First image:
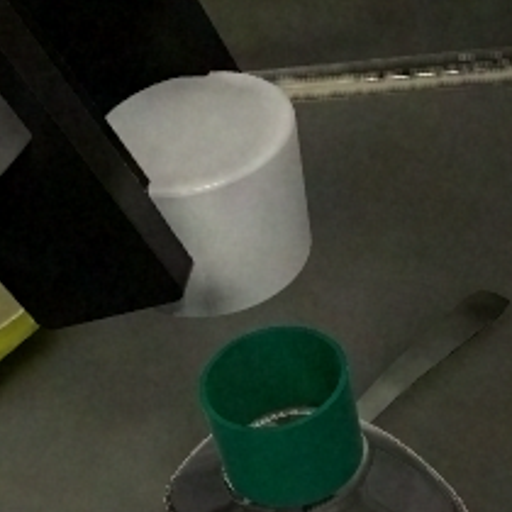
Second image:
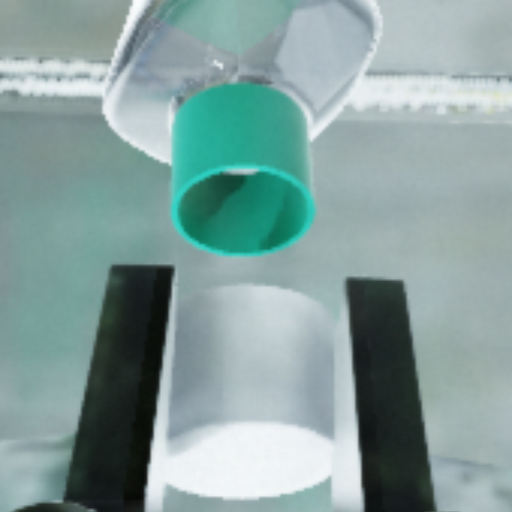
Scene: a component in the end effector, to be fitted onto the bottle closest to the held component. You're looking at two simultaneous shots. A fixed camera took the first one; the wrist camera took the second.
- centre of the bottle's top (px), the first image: (271, 377)
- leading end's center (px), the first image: (214, 252)
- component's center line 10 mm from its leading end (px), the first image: (200, 186)
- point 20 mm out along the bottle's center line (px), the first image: (240, 262)
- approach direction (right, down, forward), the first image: [0.31, 0.68, 0.67]
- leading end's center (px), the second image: (245, 332)
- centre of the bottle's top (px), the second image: (243, 213)
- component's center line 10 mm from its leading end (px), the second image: (246, 403)
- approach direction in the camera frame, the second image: [-0.09, -0.81, 0.57]
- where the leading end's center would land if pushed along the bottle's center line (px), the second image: (240, 199)
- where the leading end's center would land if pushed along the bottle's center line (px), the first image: (250, 378)
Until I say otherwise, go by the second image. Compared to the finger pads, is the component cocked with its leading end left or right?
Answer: left
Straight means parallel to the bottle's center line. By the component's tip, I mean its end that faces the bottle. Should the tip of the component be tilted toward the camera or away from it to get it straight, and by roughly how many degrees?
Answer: Away from the camera, 4°
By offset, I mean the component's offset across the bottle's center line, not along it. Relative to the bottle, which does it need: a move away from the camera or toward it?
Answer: away
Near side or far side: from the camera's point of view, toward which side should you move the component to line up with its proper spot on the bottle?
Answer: Far side
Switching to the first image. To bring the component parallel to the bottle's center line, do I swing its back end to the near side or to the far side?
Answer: far side
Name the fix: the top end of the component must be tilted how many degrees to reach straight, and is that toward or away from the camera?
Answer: 2 degrees away from the camera
